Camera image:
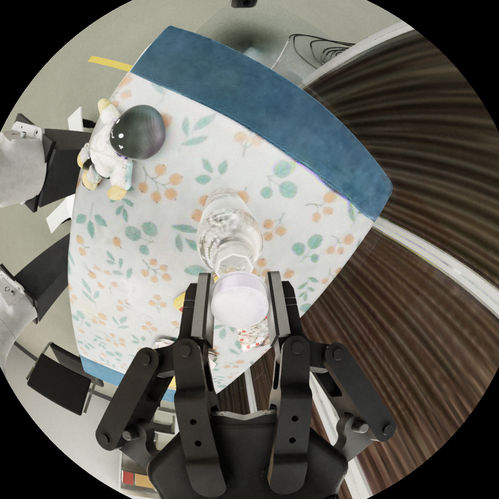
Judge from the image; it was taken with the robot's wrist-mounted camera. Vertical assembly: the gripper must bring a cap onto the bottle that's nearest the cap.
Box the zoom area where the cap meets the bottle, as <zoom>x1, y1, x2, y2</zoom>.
<zoom>180, 220, 290, 330</zoom>
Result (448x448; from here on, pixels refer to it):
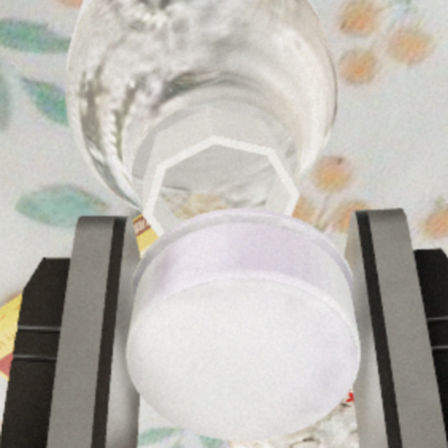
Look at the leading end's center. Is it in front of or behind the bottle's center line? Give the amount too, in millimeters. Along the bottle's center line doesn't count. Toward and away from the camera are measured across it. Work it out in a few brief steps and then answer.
Leading end at (243, 301), bottle at (221, 205)
Gap along the axis ≈ 23.1 mm
Pushed straight on, it lands at (227, 212)
Its miss has a component of 8.2 px away from the viewer
Scale that way ≈ 5.11 px/mm
Offset = 8.2 / 5.11 = 1.6 mm
Answer: Behind, 1.6 mm
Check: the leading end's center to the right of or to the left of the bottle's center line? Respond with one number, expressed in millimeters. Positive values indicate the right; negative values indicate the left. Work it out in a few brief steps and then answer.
Leading end at (243, 301), bottle at (221, 205)
Gap along the axis ≈ 23.1 mm
Pushed straight on, it lands at (227, 212)
Its miss has a component of 4.0 px to the right
Scale that way ≈ 6.08 px/mm
Offset = 4.0 / 6.08 = 0.7 mm
Answer: +0.7
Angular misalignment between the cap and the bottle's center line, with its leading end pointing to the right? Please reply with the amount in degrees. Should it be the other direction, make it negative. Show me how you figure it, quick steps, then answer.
Leading end at (243, 301)
10 mm back along its center line: (243, 349)
If it were straight, that would be at (252, 349)
The difference has a component of 8.3 px to the left
At about 7.71 px/mm, that's 8.3 / 7.71 = 1.1 mm
Its tail end leans asin(1.1 / 10) = 6° that way, so its leading end points to the right
Answer: +6
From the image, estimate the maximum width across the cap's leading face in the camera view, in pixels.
223 px
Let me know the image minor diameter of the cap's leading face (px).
172 px
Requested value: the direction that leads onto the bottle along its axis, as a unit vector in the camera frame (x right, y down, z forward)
[-0.16, -0.44, 0.89]
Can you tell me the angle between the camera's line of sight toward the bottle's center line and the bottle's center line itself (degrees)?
33 degrees
